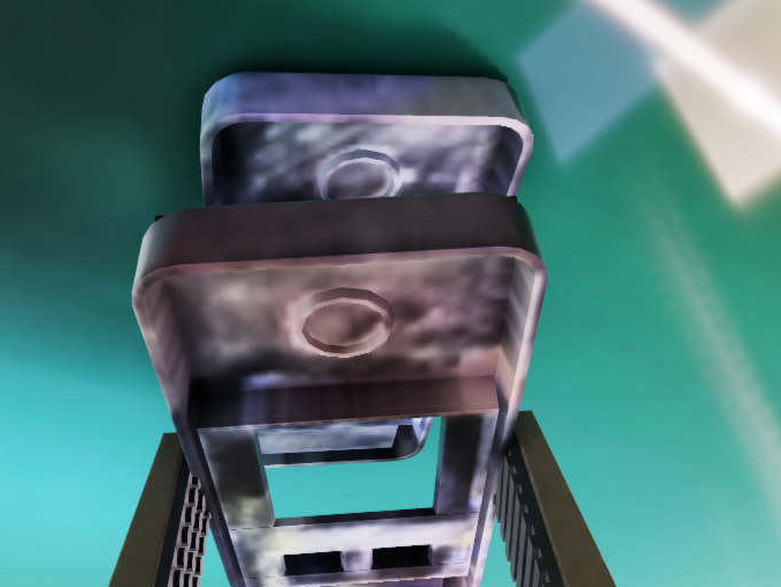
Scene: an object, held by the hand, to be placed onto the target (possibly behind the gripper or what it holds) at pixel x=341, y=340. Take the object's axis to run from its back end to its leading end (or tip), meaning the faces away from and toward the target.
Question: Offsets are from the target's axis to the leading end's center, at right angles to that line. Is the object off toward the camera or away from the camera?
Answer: toward the camera
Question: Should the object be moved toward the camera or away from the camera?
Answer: away from the camera
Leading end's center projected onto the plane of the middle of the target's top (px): (340, 334)
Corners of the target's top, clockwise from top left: (195, 113), (547, 119), (419, 462), (218, 473)
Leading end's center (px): (350, 435)
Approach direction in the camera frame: [-0.11, -0.73, 0.67]
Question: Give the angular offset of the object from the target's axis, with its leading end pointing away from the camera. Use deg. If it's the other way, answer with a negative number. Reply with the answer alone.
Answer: 4
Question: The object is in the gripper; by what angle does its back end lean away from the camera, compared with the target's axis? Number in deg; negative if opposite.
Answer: -4
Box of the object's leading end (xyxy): [136, 183, 533, 576]
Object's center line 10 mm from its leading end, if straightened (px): (354, 485)
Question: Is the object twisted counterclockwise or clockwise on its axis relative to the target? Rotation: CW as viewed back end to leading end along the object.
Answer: Counterclockwise
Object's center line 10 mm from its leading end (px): (352, 484)
